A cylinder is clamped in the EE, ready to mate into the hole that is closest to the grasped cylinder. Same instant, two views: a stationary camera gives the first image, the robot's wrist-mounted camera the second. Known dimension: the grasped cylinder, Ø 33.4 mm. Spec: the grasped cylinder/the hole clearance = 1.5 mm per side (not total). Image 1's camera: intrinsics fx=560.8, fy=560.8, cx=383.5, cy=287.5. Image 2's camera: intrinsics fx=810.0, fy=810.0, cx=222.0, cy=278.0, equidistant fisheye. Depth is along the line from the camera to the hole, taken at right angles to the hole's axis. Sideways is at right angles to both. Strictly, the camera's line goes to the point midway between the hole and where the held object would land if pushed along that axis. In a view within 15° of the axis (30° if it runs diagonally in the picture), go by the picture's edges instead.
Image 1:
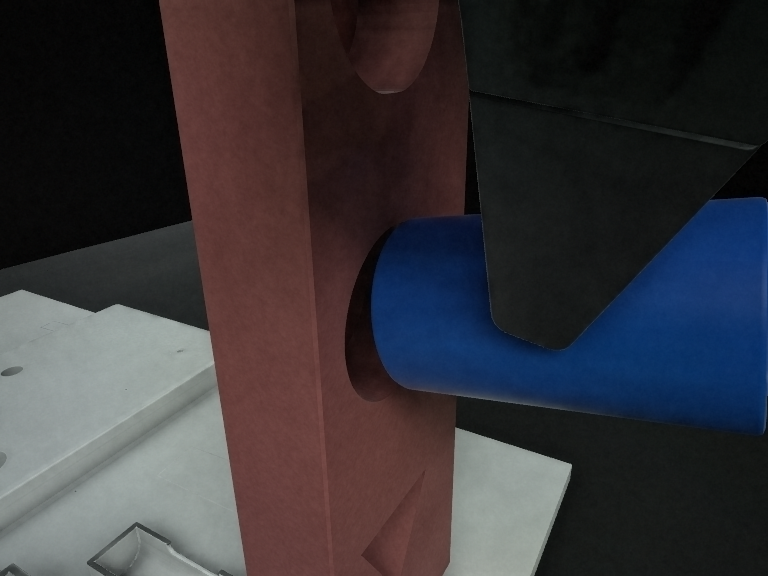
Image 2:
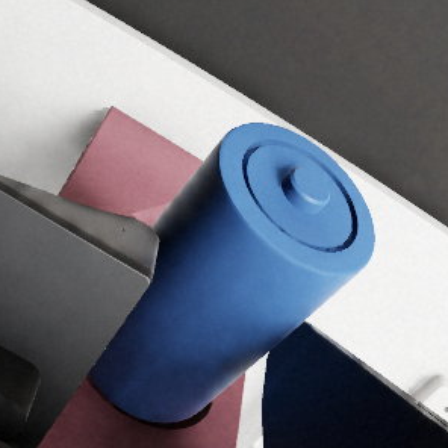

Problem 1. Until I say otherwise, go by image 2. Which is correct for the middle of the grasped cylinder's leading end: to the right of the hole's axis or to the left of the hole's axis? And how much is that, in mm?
Left, 0.6 mm

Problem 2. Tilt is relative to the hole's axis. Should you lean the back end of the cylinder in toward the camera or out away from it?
away

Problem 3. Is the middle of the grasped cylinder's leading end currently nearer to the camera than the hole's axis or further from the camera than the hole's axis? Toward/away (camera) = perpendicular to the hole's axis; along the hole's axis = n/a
Nearer

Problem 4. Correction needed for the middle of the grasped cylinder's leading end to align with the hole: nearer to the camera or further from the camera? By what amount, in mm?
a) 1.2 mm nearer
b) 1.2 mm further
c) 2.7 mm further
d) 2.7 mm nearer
c
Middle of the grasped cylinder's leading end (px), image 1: (415, 303)
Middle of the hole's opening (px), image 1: (394, 313)
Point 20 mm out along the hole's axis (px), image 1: (489, 335)
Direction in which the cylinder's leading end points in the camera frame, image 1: [-0.84, -0.02, 0.55]
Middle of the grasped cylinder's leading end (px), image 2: (147, 355)
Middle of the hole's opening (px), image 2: (145, 361)
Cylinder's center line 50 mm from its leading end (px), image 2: (277, 219)
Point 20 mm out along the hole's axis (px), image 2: (191, 303)
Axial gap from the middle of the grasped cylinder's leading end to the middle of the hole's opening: 4.1 mm
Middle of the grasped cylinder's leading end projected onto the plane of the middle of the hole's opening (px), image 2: (138, 366)
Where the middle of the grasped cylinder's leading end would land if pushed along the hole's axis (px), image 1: (397, 299)
